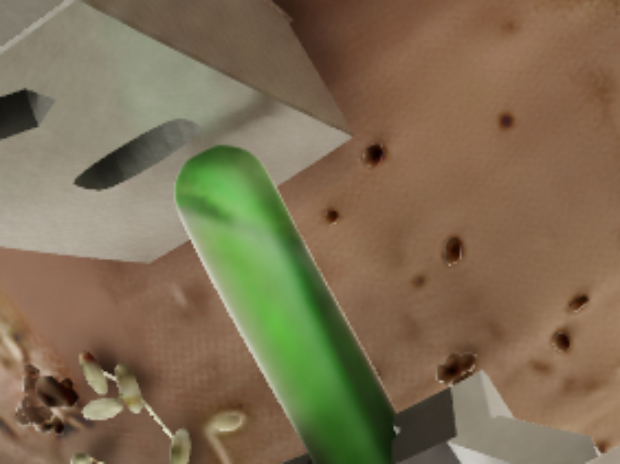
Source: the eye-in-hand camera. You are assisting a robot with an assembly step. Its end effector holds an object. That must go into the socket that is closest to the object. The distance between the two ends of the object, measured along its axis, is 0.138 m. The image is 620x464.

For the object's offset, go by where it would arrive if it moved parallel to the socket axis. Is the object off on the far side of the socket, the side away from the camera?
Yes
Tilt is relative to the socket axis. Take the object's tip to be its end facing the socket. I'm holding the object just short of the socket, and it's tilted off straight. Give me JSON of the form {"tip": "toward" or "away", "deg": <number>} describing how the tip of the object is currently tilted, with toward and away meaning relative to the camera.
{"tip": "toward", "deg": 8.5}
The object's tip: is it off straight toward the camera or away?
Toward, by 8.5°.
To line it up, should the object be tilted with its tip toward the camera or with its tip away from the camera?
Tilt it 8.5° with its tip away from the camera.
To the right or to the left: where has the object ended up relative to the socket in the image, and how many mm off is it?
To the right, 9.5 mm
